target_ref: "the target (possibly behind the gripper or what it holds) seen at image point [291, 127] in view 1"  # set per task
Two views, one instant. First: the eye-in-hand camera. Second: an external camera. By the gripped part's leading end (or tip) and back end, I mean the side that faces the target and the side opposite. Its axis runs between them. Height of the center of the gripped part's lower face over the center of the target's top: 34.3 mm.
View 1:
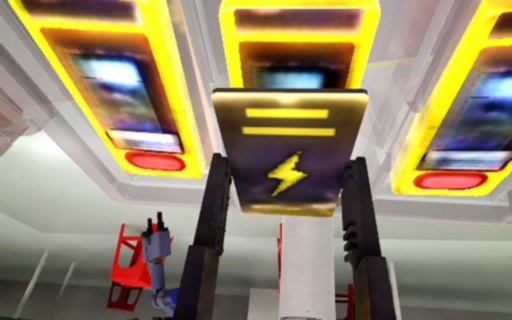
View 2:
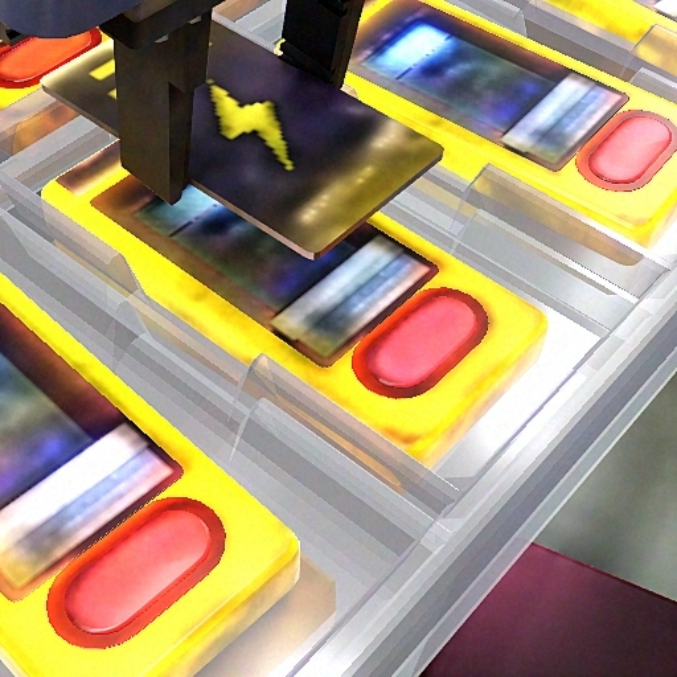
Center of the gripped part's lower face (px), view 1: [287, 167]
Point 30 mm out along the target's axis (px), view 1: [288, 176]
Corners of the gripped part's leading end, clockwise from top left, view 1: [210, 87], [369, 88], [331, 214], [242, 209]
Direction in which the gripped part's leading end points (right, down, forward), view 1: [0.09, -0.83, 0.56]
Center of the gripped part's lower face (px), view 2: [238, 120]
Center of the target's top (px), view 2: [284, 249]
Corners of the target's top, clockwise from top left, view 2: [31, 188], [189, 91], [558, 316], [411, 460]
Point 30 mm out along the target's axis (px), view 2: [285, 159]
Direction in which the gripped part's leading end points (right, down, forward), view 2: [-0.05, 0.65, 0.75]
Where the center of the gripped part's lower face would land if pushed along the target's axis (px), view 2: [242, 225]
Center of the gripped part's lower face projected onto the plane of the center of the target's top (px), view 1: [290, 107]
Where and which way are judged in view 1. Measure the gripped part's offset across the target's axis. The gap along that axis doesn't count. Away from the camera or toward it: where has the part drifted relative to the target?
Toward it
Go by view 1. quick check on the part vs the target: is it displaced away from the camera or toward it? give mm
toward the camera, 14 mm
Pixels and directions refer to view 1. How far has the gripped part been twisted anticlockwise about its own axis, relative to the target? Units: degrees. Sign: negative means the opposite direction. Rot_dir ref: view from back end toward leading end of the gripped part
+1
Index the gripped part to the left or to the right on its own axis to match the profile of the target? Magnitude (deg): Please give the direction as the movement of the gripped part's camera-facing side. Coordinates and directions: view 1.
1 deg right
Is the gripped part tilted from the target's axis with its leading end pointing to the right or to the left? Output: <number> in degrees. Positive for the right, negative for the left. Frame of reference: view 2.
-1
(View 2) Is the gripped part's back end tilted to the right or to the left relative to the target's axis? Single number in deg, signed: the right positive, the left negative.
+1
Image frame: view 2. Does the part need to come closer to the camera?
Yes.
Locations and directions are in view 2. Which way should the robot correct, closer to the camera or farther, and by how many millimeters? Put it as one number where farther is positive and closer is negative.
-9 mm
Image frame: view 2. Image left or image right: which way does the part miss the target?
Image left
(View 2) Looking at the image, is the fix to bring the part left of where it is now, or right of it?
The fix is to bring it right.
